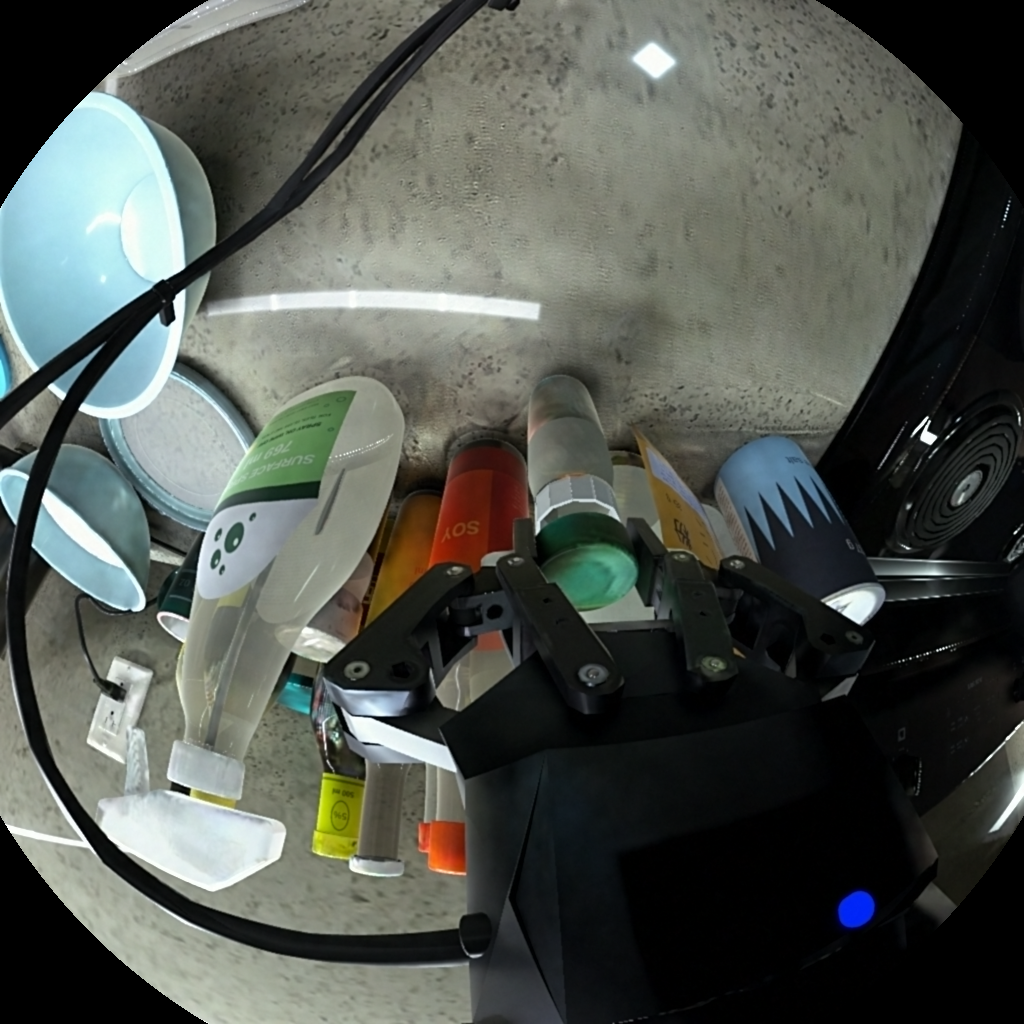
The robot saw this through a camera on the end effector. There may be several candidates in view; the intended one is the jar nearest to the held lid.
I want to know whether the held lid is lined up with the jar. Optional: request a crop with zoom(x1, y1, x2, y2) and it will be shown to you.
zoom(510, 470, 650, 610)
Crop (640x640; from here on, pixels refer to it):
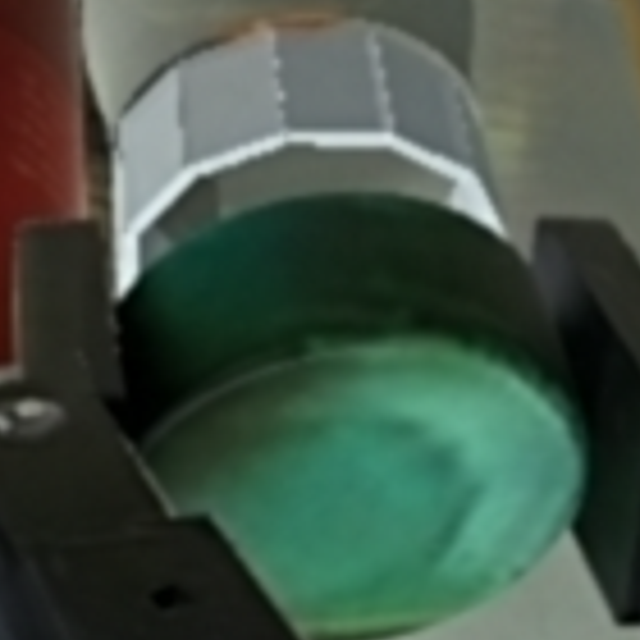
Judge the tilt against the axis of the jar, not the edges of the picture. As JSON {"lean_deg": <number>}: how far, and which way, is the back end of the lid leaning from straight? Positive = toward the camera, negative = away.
{"lean_deg": 6}
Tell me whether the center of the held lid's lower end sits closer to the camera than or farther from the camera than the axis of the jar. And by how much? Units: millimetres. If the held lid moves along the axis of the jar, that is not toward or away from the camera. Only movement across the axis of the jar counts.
1 mm closer
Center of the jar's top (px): (311, 268)
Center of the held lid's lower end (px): (321, 363)
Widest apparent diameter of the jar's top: 388 px
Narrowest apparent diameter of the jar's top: 252 px
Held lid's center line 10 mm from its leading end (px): (336, 446)
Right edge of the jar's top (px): (504, 242)
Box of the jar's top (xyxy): [117, 131, 502, 386]
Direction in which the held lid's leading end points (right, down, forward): [-0.01, -0.65, 0.76]
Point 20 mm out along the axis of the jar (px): (333, 443)
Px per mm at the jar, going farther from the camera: 6.9
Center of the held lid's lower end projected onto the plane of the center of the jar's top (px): (308, 265)
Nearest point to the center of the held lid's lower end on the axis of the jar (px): (324, 366)
